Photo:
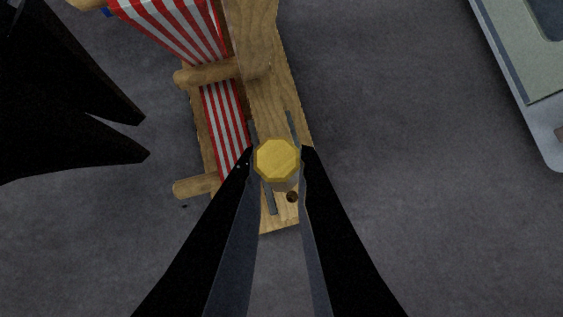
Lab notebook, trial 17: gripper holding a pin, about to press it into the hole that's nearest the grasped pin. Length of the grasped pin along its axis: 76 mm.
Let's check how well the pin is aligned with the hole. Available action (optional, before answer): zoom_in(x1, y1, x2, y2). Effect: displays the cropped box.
zoom_in(230, 150, 330, 250)
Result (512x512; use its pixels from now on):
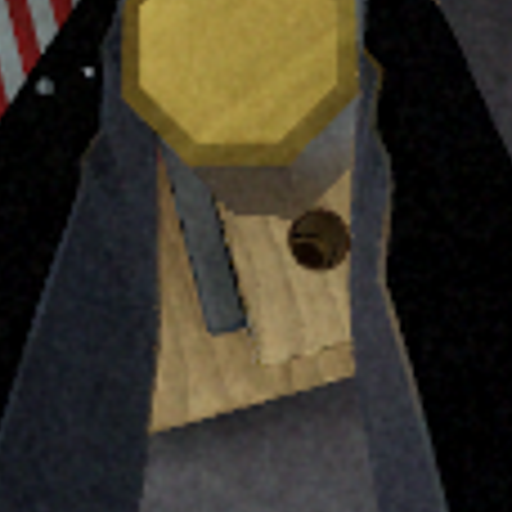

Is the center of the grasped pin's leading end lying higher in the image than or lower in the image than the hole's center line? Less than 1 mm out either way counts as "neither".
higher

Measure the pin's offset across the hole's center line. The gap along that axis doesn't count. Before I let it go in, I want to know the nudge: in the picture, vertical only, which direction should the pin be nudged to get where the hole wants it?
Down

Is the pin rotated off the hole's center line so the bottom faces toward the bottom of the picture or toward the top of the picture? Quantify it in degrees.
up, 1°

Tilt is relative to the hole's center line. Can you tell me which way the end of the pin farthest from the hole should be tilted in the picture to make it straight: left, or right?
Right
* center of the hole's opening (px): x=319, y=239
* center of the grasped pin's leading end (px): x=288, y=191
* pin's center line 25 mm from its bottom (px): x=278, y=163
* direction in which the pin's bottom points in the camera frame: [0.05, 0.20, 0.98]

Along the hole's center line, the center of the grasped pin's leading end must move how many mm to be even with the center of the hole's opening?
Can't tell exactly from nearly end-on: roughly 26 to 44 mm. A look from the side would help.
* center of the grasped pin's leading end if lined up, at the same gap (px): x=338, y=213
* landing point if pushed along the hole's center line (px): x=278, y=221
